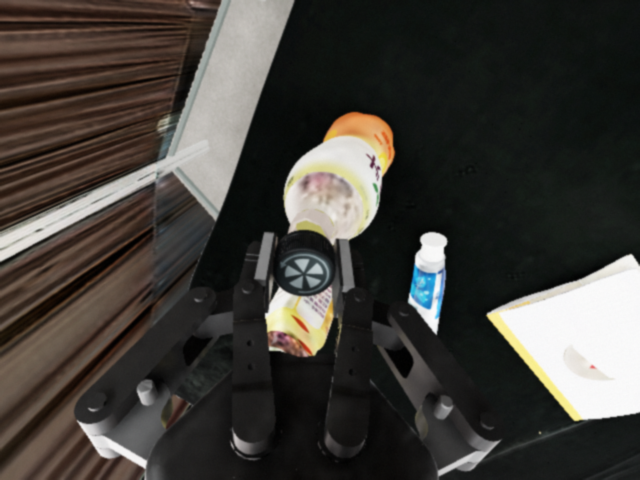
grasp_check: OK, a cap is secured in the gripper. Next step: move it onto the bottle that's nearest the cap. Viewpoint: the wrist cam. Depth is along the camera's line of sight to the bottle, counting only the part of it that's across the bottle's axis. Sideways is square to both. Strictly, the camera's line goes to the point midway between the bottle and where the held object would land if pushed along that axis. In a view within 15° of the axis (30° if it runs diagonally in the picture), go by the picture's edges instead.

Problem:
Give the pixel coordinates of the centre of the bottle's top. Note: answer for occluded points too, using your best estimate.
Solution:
(308, 238)
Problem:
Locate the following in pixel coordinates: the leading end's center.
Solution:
(304, 254)
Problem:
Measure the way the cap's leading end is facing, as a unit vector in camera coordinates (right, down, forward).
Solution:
[-0.01, -0.55, 0.84]
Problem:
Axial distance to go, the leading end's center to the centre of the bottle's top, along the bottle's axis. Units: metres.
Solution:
0.017 m
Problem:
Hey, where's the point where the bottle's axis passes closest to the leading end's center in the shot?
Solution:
(299, 253)
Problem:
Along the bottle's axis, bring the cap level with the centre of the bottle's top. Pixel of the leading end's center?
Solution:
(313, 239)
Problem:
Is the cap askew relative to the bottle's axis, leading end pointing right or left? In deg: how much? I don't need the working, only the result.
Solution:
14.7° left
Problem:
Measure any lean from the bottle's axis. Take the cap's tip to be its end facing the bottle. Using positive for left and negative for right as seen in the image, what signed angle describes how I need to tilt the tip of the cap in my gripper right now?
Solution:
-14.7°
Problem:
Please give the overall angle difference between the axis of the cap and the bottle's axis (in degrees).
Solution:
15.5
